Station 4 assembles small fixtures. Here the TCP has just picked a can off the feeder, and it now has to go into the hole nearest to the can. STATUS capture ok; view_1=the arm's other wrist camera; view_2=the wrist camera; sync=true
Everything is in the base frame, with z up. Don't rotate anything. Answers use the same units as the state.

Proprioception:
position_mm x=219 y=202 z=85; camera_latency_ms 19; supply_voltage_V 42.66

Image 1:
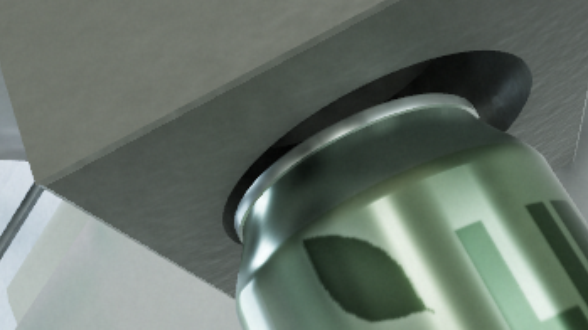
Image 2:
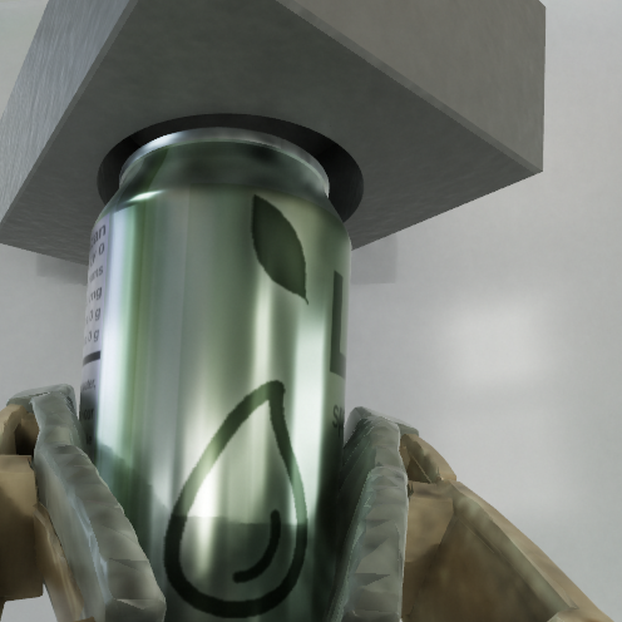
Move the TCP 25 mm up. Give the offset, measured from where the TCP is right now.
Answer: x=0 y=0 z=25
